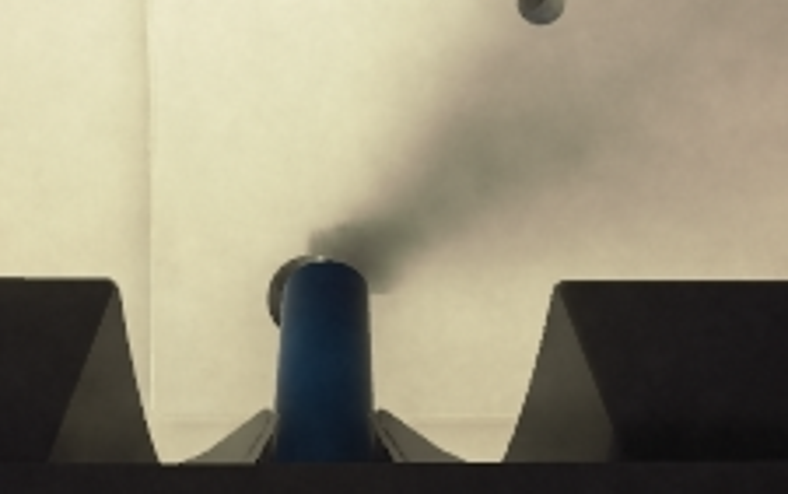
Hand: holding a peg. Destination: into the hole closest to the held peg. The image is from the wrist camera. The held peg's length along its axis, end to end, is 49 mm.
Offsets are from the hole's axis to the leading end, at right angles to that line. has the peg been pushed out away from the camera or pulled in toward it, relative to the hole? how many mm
pulled in toward the camera, 3.8 mm
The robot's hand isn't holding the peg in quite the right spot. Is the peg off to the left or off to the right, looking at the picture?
It's off to the right.
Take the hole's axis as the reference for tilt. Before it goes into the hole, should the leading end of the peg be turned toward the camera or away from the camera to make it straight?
away
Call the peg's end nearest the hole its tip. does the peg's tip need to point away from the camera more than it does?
yes
